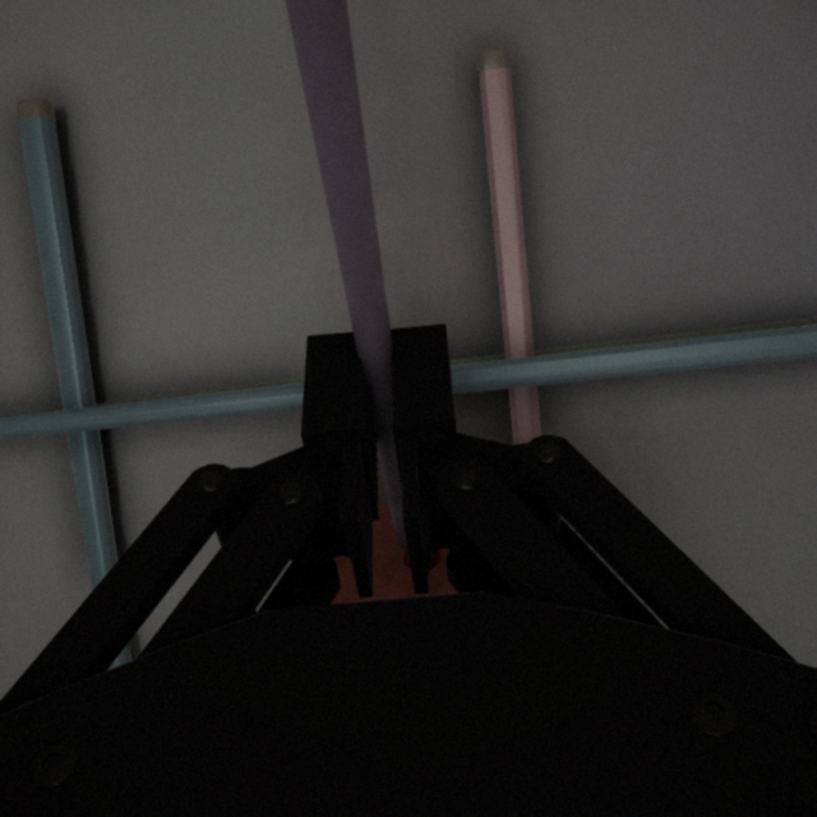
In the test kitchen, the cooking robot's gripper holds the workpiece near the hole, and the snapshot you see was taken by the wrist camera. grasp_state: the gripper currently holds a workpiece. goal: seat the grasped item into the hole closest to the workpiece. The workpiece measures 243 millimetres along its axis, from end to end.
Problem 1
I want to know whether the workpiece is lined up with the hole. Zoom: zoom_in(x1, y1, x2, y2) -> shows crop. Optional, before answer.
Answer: zoom_in(290, 420, 520, 650)
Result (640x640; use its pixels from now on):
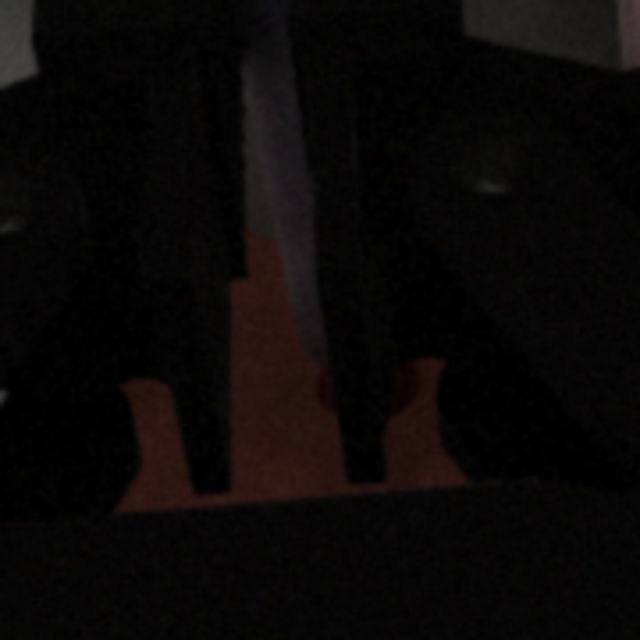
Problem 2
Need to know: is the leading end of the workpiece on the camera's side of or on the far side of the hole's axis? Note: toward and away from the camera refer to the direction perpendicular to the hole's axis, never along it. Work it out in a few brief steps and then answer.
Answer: Leading end at [329, 348], hole at [368, 382]
Gap along the axis ≈ 1.5 mm
Pushed straight in, it lands at [332, 365]
Its miss has a component of 22.6 px away from the camera
Scale that way ≈ 11.55 px/mm
Offset = 22.6 / 11.55 = 2.0 mm
=> Far side
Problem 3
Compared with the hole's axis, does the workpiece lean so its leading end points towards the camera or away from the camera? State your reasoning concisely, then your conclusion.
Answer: If it were straight, the workpiece would be seen about 45° from end-on
It's seen about 32° from end-on
Its rear end leans 45 - 32 = 13° towards the camera, so its leading end points away from the camera
=> Away
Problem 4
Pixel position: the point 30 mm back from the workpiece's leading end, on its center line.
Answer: [280, 54]
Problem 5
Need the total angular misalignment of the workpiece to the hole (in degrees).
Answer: 12 degrees
